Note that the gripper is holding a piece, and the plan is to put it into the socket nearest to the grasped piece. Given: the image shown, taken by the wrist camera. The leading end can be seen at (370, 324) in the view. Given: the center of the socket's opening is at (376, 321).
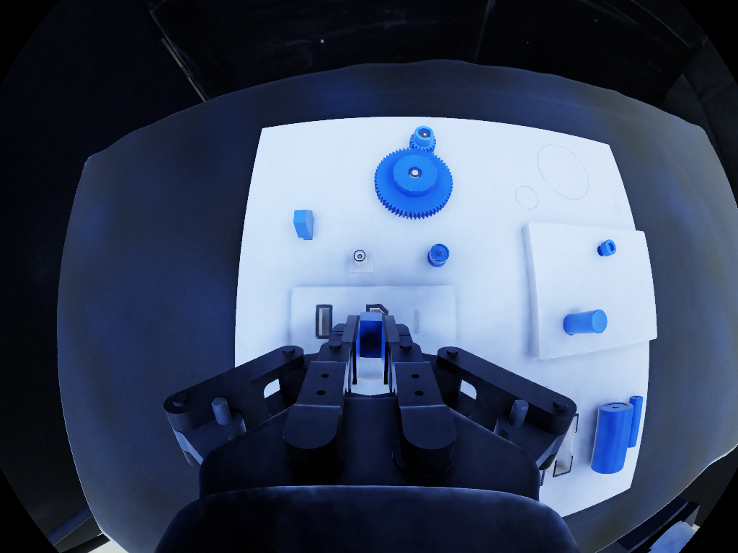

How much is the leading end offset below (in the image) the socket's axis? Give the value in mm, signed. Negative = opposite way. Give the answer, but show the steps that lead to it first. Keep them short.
Leading end at (370, 324), socket at (376, 321)
Gap along the axis ≈ 19.9 mm
Pushed straight in, it lands at (372, 325)
Its miss has a component of 3.9 px toward the bottom of the picture
Scale that way ≈ 1.45 px/mm
Offset = 3.9 / 1.45 = 2.7 mm
=> +2.7
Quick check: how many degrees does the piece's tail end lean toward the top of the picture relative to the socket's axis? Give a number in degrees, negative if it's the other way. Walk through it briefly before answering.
Leading end at (370, 324)
20 mm back along its center line: (370, 335)
If it were straight, that would be at (368, 323)
The difference has a component of 11.6 px toward the bottom of the picture
At about 1.81 px/mm, that's 11.6 / 1.81 = 6.4 mm
Its tail end leans asin(6.4 / 20) = 19° that way, so its leading end points toward the top of the picture
=> -19
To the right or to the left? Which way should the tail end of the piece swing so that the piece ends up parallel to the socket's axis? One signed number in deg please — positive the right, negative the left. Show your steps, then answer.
Leading end at (370, 324)
20 mm back along its center line: (370, 335)
If it were straight, that would be at (368, 323)
The difference has a component of 2.0 px to the right
At about 1.82 px/mm, that's 2.0 / 1.82 = 1.1 mm
Its tail end leans asin(1.1 / 20) = 3° that way, so its leading end points to the left
=> -3
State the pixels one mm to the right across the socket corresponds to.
1.5
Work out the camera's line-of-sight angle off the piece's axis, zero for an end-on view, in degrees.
17°
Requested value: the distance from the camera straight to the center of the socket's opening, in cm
19.7 cm
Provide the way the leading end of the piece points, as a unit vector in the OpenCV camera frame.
[0.00, -0.13, 0.99]
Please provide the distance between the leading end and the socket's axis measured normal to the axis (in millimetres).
4.2 mm
